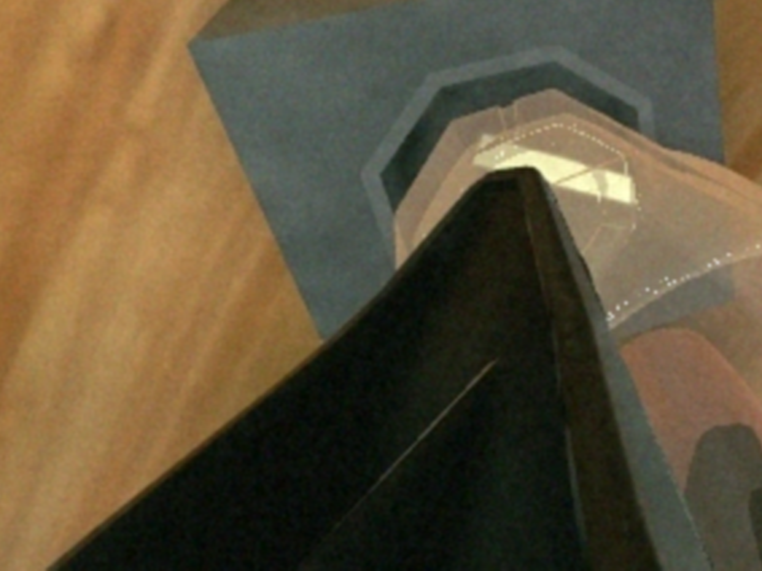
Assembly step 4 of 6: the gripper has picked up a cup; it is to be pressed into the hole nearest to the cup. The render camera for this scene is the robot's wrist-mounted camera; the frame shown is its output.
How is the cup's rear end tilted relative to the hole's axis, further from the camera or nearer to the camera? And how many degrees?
Nearer, 4 deg
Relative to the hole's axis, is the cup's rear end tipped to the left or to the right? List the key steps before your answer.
Leading end at (528, 208)
50 mm back along its center line: (606, 326)
If it were straight, that would be at (564, 358)
The difference has a component of 48.8 px to the right
At about 5.22 px/mm, that's 48.8 / 5.22 = 9.3 mm
Its rear end leans asin(9.3 / 50) = 11° that way, so its leading end points to the left
So: Right
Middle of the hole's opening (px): (524, 184)
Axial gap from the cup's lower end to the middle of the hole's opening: 10.8 mm
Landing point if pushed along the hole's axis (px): (523, 186)
